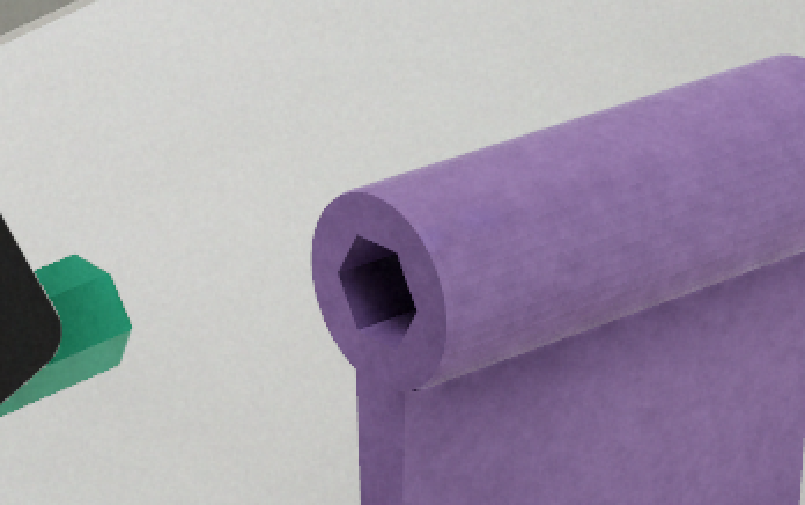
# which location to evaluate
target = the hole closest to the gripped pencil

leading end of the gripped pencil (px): (101, 307)
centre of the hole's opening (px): (376, 292)
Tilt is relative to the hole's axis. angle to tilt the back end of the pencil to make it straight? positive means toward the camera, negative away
+4°
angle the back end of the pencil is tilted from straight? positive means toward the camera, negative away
-4°
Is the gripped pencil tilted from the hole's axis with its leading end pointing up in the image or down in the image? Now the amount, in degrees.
up, 4 deg
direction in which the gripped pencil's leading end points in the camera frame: [0.85, -0.32, 0.41]
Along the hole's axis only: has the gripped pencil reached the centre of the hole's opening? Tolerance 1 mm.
no
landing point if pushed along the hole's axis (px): (400, 210)
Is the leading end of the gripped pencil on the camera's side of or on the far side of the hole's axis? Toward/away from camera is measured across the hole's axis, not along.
camera's side
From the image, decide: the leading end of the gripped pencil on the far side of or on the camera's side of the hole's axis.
camera's side
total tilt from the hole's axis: 6 deg
